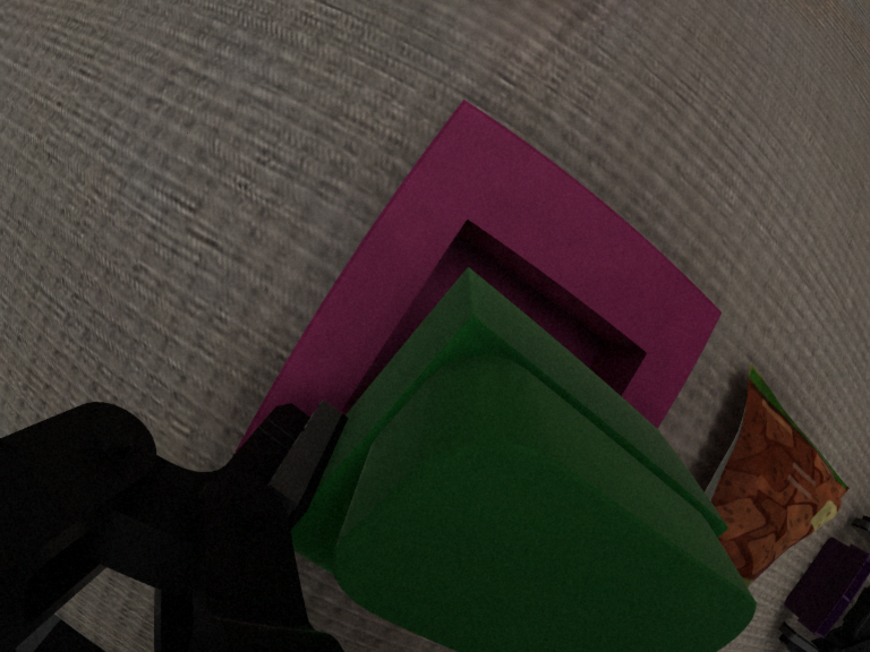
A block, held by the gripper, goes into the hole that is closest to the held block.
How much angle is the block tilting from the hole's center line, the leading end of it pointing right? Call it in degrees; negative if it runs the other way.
10
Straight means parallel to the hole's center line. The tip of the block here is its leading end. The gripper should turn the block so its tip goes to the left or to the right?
So the tip goes to the left.
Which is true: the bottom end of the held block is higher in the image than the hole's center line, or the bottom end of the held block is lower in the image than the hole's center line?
Lower
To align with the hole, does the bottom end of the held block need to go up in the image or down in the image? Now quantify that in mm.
Up, 11 mm
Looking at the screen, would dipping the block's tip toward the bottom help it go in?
Yes
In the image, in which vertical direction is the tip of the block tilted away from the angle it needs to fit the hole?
Up
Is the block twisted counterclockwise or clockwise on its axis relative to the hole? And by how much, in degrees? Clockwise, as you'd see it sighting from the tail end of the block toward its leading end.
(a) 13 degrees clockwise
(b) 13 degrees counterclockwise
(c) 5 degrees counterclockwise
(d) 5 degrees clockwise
d
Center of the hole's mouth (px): x=500, y=392
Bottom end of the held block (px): x=484, y=452
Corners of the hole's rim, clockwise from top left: x=467, y=218, x=647, y=353, x=523, y=534, x=329, y=430
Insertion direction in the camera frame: [-0.11, -0.10, 0.99]
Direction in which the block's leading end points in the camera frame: [0.06, -0.29, 0.96]
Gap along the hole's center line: 13 mm
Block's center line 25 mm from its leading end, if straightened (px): x=513, y=502
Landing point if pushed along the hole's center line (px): x=474, y=434
